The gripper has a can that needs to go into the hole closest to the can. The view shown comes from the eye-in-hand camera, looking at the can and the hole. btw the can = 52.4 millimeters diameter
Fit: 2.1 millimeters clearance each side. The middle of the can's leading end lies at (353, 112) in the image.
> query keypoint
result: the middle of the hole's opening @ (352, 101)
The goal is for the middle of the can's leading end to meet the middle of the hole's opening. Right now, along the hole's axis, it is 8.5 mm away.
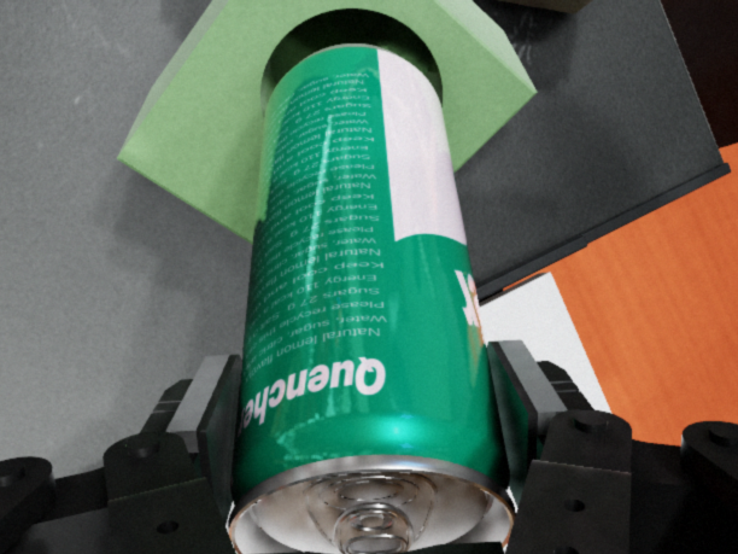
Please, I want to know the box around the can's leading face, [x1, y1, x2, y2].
[275, 41, 430, 173]
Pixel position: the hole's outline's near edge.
(347, 8)
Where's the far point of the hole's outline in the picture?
(356, 181)
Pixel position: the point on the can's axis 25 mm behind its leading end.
(355, 164)
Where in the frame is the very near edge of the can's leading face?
(349, 41)
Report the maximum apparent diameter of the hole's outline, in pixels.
182
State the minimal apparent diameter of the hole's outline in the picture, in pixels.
172
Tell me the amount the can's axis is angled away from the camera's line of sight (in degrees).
34
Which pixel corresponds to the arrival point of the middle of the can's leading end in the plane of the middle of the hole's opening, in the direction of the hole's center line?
(352, 101)
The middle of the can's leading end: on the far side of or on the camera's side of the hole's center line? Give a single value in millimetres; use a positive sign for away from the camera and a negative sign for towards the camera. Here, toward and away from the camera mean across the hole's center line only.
0
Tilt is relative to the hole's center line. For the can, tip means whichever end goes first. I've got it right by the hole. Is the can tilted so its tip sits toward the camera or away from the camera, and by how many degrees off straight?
Tip toward the camera, 10°
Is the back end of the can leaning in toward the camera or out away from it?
away
